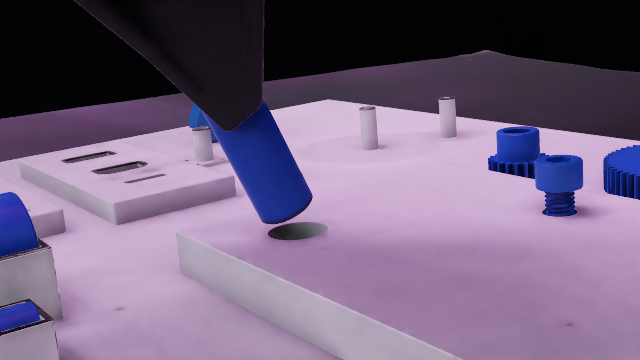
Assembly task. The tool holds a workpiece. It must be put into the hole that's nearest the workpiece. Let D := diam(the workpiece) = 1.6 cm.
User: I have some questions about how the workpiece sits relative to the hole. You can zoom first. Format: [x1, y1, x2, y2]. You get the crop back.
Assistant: [190, 80, 370, 260]
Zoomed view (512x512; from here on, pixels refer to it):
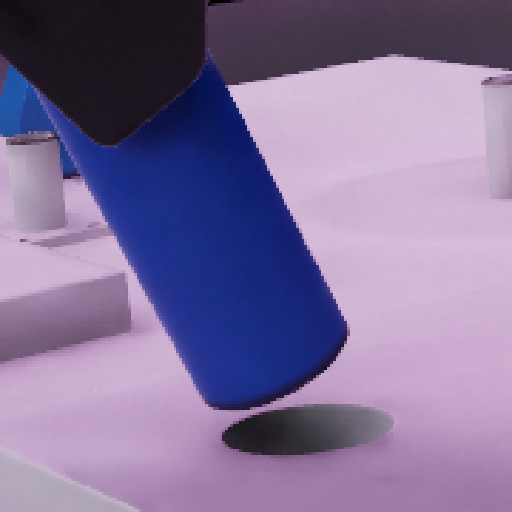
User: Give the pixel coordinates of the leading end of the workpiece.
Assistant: (276, 365)
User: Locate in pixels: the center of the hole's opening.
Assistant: (307, 426)
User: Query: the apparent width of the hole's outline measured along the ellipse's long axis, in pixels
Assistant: 171 px
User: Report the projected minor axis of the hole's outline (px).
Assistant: 49 px
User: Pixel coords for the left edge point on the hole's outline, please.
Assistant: (222, 435)
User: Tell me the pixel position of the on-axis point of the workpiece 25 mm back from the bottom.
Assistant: (163, 149)
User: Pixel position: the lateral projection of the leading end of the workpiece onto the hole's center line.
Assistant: (301, 355)
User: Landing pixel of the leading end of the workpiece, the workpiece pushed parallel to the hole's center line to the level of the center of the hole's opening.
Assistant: (284, 437)
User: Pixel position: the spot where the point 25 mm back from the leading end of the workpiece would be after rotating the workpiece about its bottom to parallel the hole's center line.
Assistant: (252, 112)
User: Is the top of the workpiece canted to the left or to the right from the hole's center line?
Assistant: Left
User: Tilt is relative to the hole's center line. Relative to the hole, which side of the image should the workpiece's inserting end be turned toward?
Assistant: Left
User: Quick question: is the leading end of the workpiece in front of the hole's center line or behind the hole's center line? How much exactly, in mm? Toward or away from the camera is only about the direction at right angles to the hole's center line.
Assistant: In front, 2.9 mm
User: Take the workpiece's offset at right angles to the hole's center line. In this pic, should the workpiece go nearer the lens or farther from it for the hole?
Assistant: Farther
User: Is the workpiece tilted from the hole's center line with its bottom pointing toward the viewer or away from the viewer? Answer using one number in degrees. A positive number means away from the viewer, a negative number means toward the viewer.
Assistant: 10
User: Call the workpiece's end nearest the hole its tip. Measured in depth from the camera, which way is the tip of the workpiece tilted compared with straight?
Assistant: Away from the camera
